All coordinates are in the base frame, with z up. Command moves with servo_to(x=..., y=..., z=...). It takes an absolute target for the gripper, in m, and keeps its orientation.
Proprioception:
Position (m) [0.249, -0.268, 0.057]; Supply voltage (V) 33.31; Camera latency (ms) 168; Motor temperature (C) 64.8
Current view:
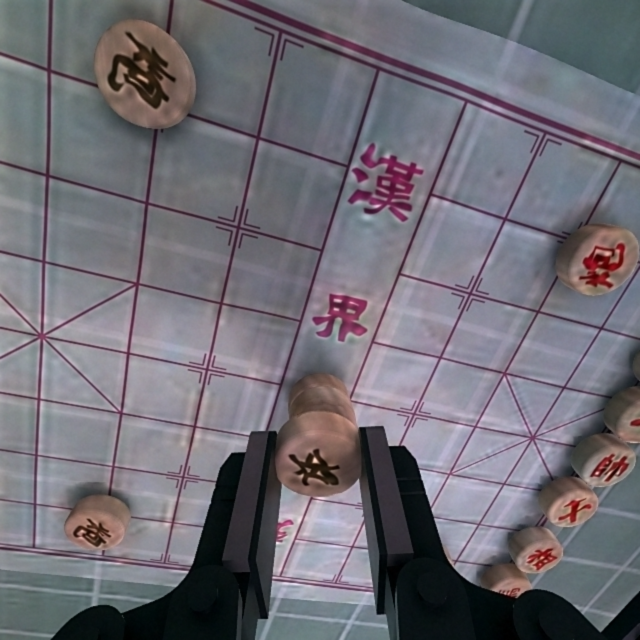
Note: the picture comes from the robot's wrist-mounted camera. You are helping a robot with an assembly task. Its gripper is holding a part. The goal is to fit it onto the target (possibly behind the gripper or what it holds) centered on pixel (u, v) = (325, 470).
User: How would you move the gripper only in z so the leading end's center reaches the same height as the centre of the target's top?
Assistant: servo_to(x=0.249, y=-0.268, z=0.053)
